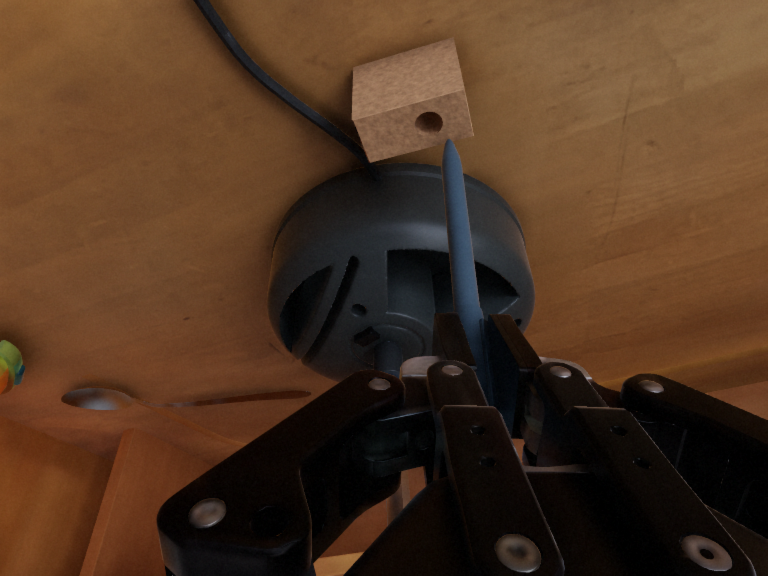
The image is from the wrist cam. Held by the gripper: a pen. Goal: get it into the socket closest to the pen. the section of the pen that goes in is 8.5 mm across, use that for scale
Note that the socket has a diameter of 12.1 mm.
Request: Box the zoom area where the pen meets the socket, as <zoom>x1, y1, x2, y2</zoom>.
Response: <zoom>400, 80, 510, 190</zoom>
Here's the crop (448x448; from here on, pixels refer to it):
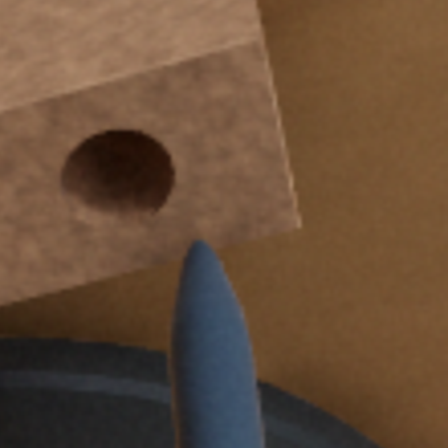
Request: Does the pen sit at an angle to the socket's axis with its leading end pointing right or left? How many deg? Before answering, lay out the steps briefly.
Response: Leading end at (198, 246)
20 mm back along its center line: (212, 367)
If it were straight, that would be at (217, 364)
The difference has a component of 6.1 px left
At about 9.93 px/mm, that's 6.1 / 9.93 = 0.6 mm
Its tail end leans asin(0.6 / 20) = 2° that way, so its leading end points right
=> right, 2°
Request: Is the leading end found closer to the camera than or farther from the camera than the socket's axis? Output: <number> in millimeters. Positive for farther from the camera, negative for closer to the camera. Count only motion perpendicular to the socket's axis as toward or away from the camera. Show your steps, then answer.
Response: Leading end at (198, 246), socket at (117, 180)
Gap along the axis ≈ 2.9 mm
Pushed straight in, it lands at (195, 230)
Its miss has a component of 63.6 px farther from the camera
Scale that way ≈ 7.9 px/mm
Offset = 63.6 / 7.9 = 8.1 mm
=> 8.1
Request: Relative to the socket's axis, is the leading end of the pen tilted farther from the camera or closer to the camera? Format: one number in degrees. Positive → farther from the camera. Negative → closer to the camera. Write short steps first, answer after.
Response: If it were straight, the pen would be seen about 36° from end-on
It's seen about 37° from end-on
Its tail end leans 37 - 36 = 1° farther from the camera, so its leading end points closer to the camera
=> -1
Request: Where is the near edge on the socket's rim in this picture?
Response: (109, 129)
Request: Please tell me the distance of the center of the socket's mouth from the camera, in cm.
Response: 24.1 cm
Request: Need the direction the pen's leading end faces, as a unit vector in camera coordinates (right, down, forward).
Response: [0.01, -0.79, 0.61]
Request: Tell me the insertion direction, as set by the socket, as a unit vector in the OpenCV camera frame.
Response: [-0.02, -0.78, 0.63]
